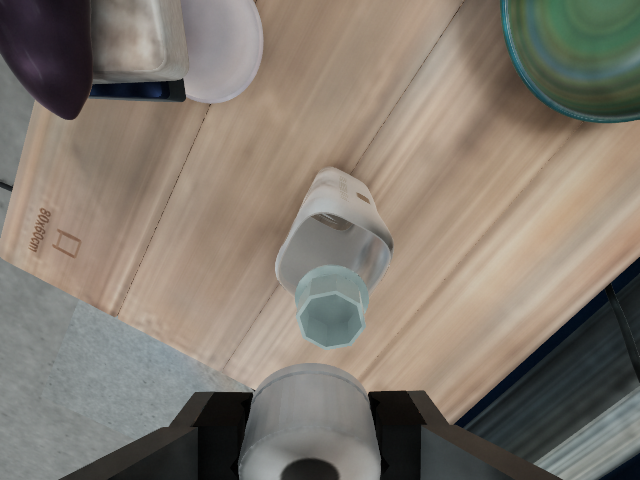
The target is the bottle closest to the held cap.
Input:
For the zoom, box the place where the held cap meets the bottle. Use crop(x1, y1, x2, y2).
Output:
crop(170, 190, 460, 480)
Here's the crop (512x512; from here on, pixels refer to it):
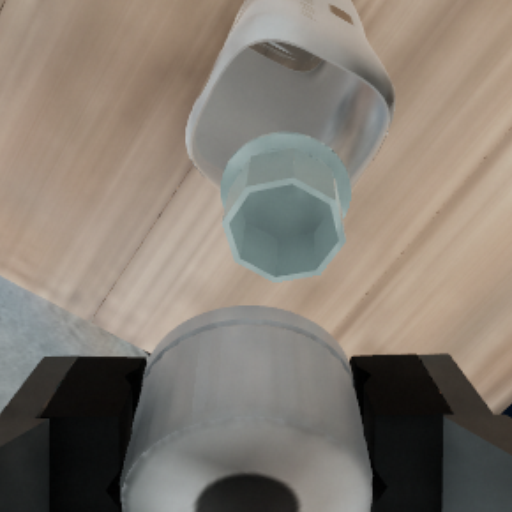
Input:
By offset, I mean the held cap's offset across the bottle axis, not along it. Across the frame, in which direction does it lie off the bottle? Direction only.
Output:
left
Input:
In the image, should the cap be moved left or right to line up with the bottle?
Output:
Right
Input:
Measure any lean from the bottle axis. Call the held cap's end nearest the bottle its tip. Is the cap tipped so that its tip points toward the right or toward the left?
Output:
Its tip points toward the left.
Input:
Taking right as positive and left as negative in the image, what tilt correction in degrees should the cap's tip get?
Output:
4°
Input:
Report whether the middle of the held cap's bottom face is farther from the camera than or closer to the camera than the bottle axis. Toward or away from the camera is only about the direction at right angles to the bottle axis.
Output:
Farther
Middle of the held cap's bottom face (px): (248, 385)
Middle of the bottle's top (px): (283, 232)
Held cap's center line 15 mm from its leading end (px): (247, 488)
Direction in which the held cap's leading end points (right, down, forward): [-0.02, -0.35, 0.94]
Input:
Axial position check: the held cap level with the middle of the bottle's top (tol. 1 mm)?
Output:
No
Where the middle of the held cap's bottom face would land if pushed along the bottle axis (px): (262, 246)
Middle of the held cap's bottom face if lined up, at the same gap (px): (278, 368)
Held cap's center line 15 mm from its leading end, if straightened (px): (238, 487)
